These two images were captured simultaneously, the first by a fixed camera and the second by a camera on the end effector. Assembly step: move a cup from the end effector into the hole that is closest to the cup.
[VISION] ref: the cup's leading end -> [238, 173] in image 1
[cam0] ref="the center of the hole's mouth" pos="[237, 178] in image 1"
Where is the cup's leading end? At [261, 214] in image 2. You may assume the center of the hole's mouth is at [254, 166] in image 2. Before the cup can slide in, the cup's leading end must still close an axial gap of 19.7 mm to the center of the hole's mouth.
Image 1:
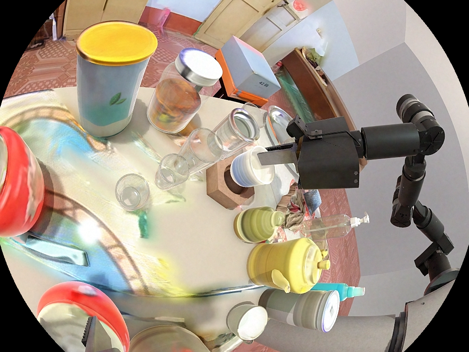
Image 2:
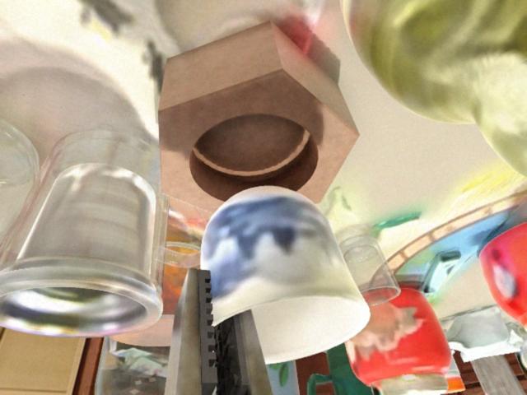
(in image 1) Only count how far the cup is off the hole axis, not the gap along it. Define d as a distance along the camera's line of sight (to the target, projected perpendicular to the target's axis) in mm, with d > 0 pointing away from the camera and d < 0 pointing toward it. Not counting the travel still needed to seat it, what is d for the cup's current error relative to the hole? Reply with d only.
-10.1
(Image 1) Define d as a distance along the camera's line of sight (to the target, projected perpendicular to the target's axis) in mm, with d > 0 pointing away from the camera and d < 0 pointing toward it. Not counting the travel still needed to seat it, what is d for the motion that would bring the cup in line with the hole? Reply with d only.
10.1
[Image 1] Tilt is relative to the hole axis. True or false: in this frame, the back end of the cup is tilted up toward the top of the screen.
False
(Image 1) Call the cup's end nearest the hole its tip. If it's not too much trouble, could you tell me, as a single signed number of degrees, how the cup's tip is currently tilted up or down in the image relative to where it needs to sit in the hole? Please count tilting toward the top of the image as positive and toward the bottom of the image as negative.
+5°
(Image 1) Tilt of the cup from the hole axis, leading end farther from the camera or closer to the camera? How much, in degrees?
1° closer
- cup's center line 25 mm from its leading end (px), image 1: [248, 169]
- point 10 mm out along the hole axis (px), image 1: [240, 177]
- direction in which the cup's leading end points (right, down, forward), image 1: [-0.67, 0.23, 0.70]
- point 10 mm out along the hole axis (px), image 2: [256, 181]
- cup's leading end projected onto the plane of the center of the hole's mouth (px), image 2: [257, 183]
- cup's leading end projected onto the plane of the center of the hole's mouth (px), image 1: [231, 176]
